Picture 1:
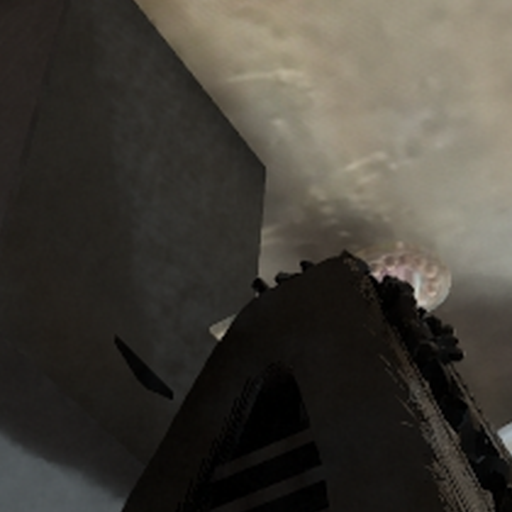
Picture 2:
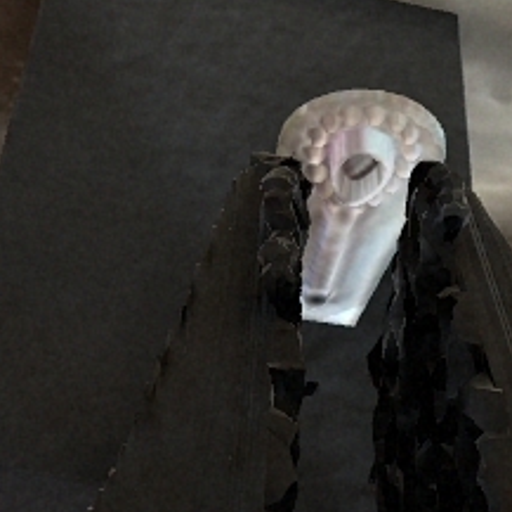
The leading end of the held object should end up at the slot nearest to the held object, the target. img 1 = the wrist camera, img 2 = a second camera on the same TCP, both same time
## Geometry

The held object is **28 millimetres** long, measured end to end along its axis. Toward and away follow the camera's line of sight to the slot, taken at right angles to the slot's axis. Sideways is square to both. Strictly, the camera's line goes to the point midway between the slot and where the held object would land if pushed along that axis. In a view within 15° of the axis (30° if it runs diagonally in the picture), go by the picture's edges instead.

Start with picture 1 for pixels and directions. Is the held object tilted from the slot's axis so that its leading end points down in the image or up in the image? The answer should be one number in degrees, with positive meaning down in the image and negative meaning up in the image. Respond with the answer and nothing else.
3
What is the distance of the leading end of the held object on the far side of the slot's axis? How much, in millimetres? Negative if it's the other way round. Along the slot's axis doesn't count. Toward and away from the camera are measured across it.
2.3
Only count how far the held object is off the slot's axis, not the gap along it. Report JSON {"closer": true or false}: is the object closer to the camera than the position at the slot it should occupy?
{"closer": false}
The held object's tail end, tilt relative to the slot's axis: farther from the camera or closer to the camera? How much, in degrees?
Closer, 3 degrees
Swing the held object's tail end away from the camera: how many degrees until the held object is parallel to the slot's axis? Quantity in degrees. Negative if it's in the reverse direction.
3
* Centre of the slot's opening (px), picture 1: (143, 374)
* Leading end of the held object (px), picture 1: (231, 348)
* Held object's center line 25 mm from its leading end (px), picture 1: (419, 273)
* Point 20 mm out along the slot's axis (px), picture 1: (293, 325)
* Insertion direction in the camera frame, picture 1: [-0.88, 0.34, 0.34]
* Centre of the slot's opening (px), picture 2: (252, 386)
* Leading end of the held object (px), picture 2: (305, 315)
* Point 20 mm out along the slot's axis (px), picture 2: (311, 264)
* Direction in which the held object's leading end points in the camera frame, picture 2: [-0.16, 0.68, 0.71]
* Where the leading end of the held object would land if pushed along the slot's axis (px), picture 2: (274, 376)
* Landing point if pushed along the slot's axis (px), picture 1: (154, 373)
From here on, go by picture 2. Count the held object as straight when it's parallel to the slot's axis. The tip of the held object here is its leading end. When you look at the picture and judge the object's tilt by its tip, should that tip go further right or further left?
The tip should go further left.
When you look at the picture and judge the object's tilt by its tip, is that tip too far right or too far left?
The tip is too far right.
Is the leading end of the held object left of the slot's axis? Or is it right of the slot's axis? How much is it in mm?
Right, 1.4 mm
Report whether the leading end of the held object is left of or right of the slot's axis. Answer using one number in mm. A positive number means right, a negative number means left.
1.4
